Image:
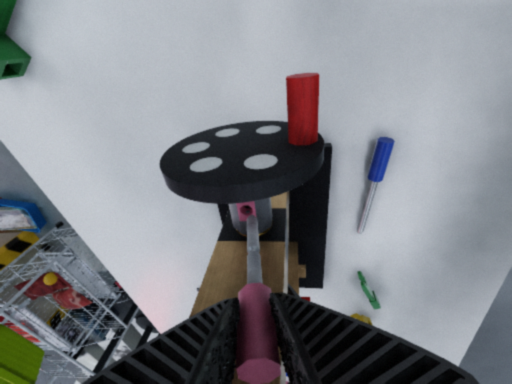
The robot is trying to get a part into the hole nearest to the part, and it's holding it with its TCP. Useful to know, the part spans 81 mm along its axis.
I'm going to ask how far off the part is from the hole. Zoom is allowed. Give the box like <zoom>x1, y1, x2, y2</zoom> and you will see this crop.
<zoom>200, 180, 300, 280</zoom>
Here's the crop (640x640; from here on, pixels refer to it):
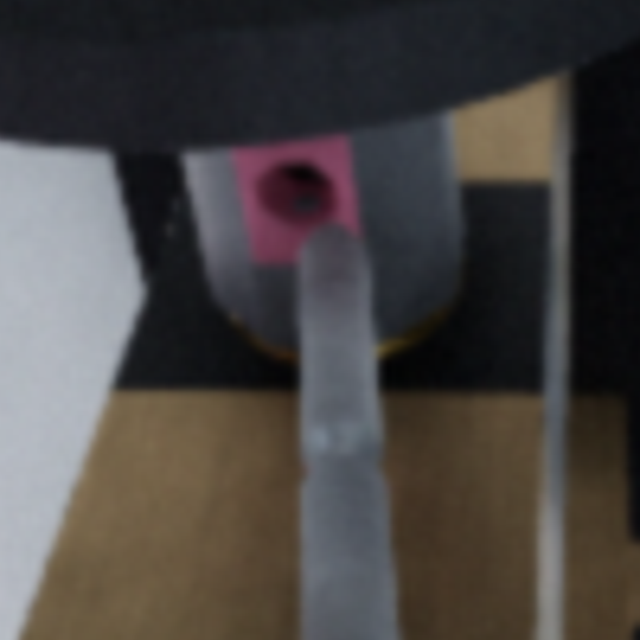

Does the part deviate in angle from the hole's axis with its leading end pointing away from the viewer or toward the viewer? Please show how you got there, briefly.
If it were straight, the part would be seen about 41° from end-on
It's seen about 31° from end-on
Its tail end leans 41 - 31 = 10° toward the viewer, so its leading end points away from the viewer
Final answer: away

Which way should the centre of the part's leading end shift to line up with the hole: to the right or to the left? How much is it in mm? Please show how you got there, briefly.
Leading end at (332, 235), hole at (297, 196)
Gap along the axis ≈ 4.7 mm
Pushed straight in, it lands at (339, 203)
Its miss has a component of 41.8 px to the right
Scale that way ≈ 10.64 px/mm
Offset = 41.8 / 10.64 = 3.9 mm
Final answer: left, 3.9 mm

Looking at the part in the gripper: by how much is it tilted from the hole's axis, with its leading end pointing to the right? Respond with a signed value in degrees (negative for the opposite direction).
-8

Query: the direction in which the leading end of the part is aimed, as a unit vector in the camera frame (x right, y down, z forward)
[-0.04, -0.43, 0.90]

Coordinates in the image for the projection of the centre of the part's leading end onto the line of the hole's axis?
(289, 228)

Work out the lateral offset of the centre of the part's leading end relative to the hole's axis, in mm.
3.9 mm
